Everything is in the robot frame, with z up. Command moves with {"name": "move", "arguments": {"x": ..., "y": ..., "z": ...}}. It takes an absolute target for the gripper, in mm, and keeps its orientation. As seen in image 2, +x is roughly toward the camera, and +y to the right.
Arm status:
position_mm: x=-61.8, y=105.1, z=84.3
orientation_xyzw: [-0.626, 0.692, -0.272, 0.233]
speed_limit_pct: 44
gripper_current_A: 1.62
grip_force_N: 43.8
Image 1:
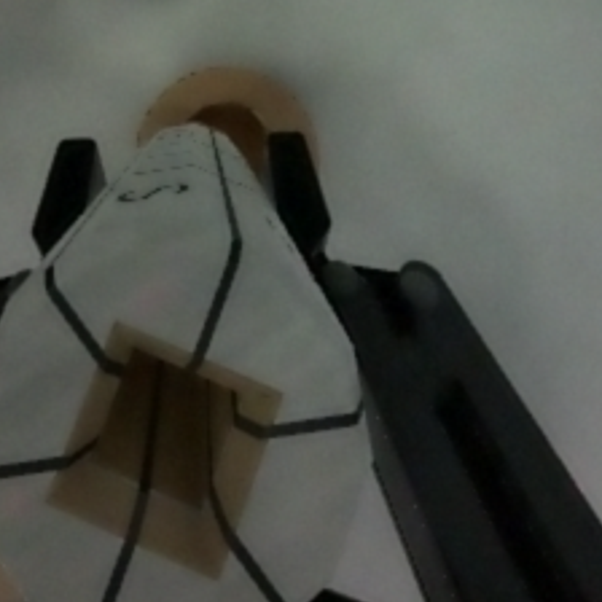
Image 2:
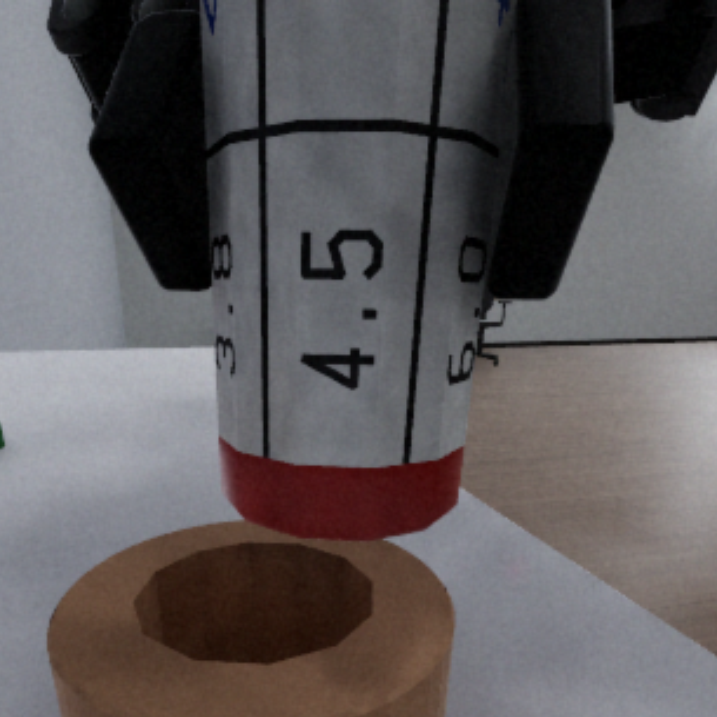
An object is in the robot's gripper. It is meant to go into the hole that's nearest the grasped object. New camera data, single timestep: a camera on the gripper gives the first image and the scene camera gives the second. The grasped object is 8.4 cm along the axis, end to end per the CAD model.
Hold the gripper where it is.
{"name": "move", "arguments": {"x": -61.8, "y": 105.1, "z": 84.3}}
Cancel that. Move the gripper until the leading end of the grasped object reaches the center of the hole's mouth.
{"name": "move", "arguments": {"x": -61.1, "y": 93.6, "z": 69.8}}
